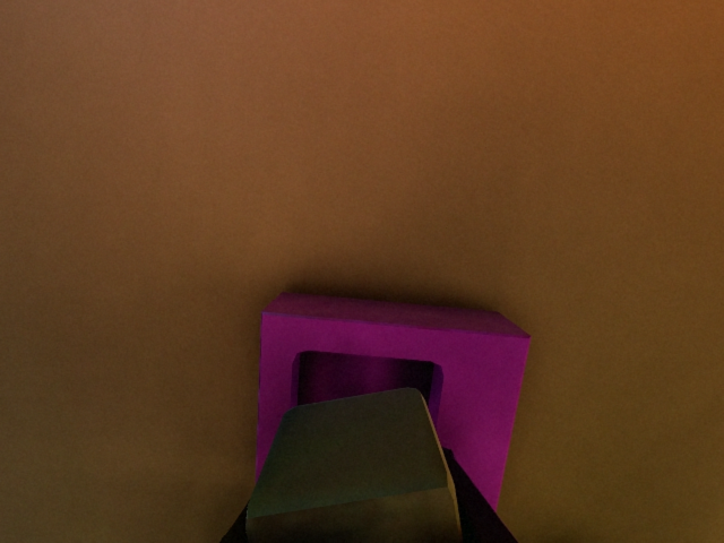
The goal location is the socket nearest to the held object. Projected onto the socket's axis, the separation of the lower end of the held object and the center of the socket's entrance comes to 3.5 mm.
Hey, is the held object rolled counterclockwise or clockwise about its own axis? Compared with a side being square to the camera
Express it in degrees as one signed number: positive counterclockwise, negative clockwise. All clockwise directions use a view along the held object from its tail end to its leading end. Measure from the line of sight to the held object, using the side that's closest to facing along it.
9.9
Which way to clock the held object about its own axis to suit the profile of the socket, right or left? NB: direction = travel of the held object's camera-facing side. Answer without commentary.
right
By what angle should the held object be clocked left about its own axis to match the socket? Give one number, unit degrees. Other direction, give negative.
-15.6
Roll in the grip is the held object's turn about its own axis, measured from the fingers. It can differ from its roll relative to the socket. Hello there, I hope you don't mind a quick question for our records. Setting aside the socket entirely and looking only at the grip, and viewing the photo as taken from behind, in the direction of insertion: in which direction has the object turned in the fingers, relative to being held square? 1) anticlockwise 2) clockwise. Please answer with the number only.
1
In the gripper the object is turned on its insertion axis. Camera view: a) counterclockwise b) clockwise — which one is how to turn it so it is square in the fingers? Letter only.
b
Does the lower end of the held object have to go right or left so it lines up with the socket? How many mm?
left, 0.3 mm
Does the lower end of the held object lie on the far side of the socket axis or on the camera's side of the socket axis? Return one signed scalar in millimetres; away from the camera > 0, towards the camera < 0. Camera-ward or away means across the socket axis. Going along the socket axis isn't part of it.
6.6
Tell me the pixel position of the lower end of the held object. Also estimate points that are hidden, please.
[363, 452]
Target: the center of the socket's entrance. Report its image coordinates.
[362, 424]
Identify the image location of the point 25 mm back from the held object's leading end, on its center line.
[364, 537]
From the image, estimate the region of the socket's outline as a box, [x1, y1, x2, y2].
[285, 348, 446, 493]
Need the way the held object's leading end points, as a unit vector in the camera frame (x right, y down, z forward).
[0.00, -0.17, 0.98]
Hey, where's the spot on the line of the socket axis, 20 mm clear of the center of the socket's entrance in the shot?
[361, 479]
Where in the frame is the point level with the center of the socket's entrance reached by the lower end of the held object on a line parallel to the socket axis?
[363, 443]
